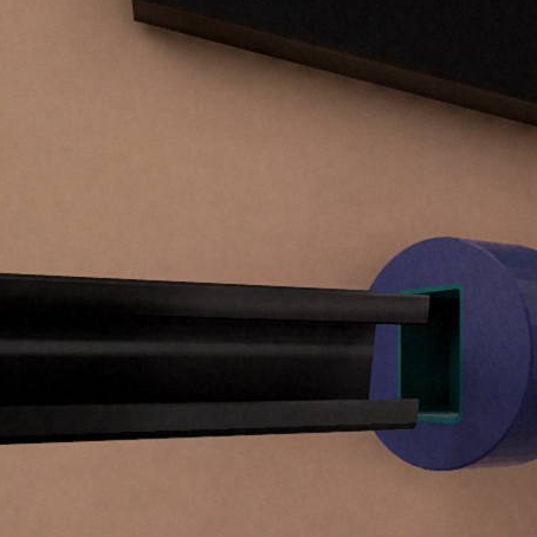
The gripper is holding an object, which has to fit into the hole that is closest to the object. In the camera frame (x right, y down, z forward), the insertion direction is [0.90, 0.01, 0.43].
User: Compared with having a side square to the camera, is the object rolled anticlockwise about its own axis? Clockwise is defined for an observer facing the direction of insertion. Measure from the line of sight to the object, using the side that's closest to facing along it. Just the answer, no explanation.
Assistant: No

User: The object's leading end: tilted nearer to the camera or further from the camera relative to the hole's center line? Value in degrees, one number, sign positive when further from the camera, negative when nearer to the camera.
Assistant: -4

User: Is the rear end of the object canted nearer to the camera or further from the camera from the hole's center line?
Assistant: Further

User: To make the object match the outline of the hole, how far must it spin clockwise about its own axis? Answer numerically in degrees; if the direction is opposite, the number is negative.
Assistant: -9

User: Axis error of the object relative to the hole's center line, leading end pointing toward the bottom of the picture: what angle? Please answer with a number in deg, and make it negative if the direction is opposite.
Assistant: -1

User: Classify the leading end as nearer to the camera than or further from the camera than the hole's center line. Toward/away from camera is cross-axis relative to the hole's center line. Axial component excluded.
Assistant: Nearer

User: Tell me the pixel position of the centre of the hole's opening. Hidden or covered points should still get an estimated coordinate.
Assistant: (428, 354)

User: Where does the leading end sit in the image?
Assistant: (395, 358)

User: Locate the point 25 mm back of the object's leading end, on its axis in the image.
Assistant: (322, 358)

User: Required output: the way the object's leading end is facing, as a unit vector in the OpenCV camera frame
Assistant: [0.93, 0.00, 0.36]

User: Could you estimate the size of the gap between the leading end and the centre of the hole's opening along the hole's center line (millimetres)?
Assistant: 23.7 mm

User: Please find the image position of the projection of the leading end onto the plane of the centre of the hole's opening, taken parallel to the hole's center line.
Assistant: (454, 359)

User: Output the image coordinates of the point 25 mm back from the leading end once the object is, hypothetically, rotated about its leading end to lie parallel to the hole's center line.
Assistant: (326, 357)
